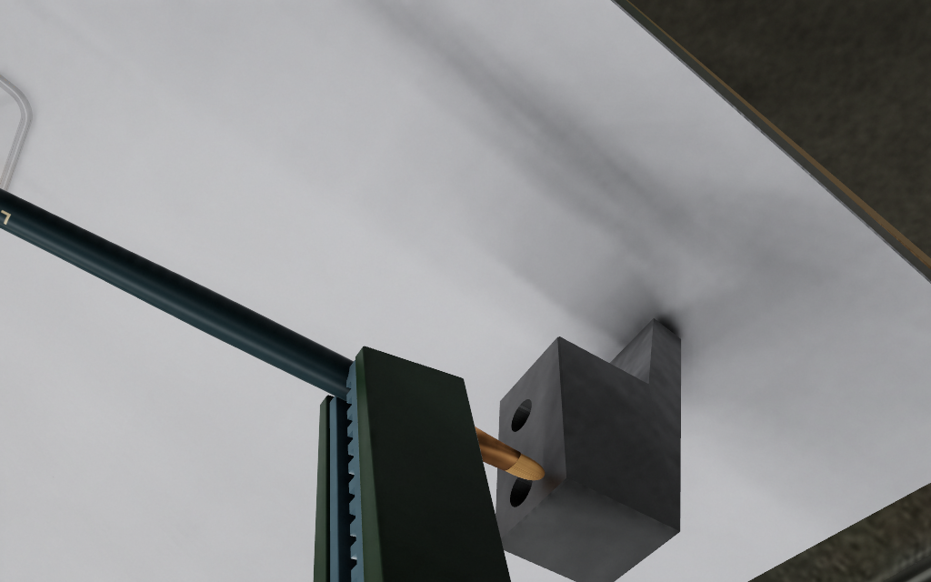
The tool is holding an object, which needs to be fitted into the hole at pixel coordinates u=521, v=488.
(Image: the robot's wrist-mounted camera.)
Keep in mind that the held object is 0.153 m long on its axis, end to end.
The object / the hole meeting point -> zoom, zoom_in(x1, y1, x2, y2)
zoom_in(480, 370, 640, 530)
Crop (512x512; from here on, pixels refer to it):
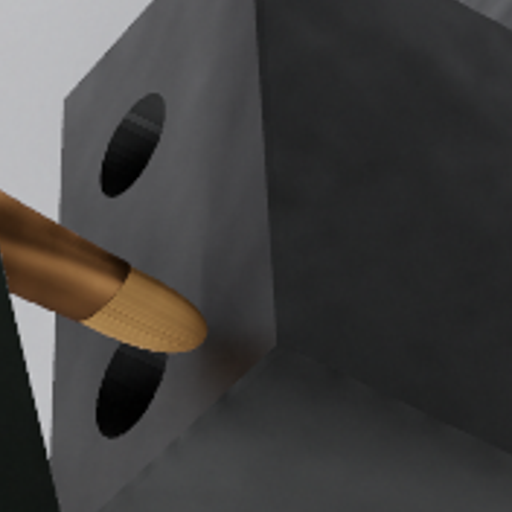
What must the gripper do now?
Tilt the object's rear end 2 degrees away from the camera, pivoting on its leading end. Move the object 4 mm down in the image and 9 mm away from the camera. Then slide it straight in.
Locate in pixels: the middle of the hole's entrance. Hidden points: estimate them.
(131, 377)
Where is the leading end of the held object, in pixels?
(202, 342)
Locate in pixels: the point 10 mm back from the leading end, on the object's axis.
(85, 284)
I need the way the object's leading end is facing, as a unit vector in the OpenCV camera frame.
[0.84, 0.47, 0.28]
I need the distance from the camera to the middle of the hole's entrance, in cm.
17.3 cm
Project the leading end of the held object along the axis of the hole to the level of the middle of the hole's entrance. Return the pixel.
(206, 344)
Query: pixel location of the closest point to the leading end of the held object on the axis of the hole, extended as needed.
(128, 376)
